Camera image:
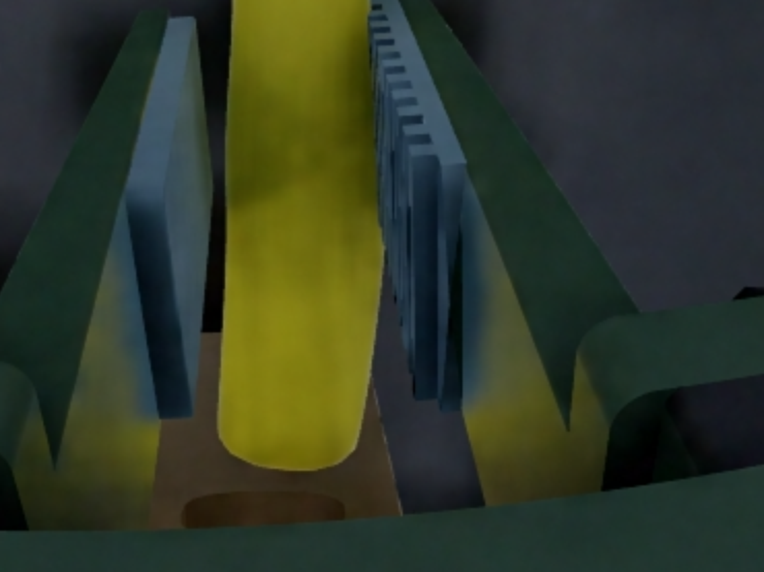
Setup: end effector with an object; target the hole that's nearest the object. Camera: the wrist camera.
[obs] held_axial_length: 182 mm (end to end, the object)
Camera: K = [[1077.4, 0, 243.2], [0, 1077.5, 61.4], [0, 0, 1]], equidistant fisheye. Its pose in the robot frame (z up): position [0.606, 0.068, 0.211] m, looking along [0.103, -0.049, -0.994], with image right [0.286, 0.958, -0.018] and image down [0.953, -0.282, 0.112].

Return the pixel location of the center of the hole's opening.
(263, 515)
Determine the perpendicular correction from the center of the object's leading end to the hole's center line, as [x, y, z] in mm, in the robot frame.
[-1.1, -4.2, 0.5]
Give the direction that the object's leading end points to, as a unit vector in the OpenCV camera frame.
[0.01, 0.94, 0.34]
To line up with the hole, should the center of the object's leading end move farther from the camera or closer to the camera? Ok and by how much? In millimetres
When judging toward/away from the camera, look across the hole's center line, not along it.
0 mm
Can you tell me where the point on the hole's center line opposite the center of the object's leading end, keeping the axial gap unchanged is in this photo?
(262, 463)
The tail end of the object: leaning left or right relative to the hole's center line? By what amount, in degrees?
Right, 1°
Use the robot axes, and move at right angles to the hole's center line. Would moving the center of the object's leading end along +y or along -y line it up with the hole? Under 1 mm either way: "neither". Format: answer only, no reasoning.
-y
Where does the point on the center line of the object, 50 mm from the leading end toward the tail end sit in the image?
(297, 134)
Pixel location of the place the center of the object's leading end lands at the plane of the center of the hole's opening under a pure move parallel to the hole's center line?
(294, 513)
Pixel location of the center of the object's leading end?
(293, 461)
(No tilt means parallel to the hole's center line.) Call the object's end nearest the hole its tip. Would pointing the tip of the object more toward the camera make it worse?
No
